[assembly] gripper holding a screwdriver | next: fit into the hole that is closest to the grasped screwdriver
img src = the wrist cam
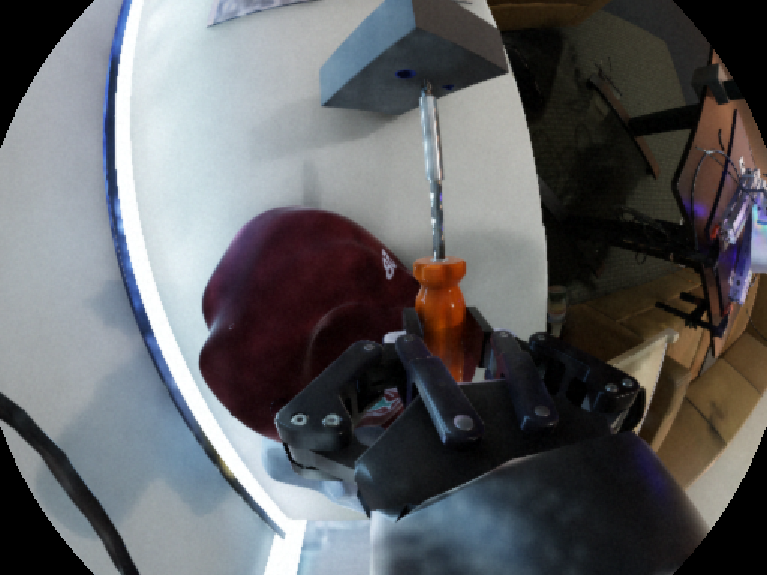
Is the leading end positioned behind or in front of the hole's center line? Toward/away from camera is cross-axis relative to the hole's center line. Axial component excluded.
in front
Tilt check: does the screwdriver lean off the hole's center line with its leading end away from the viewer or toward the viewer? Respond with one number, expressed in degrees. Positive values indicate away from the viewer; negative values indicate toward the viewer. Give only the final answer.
0
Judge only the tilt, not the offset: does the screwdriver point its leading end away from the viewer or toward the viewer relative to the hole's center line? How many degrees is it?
0°
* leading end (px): (425, 79)
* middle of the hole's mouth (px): (405, 74)
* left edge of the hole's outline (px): (397, 75)
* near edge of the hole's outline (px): (405, 70)
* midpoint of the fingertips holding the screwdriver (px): (438, 321)
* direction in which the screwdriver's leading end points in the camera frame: [-0.08, -0.96, -0.28]
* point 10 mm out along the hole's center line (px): (407, 88)
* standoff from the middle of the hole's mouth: 7 mm
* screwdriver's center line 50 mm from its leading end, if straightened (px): (433, 162)
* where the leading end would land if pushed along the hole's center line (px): (424, 69)
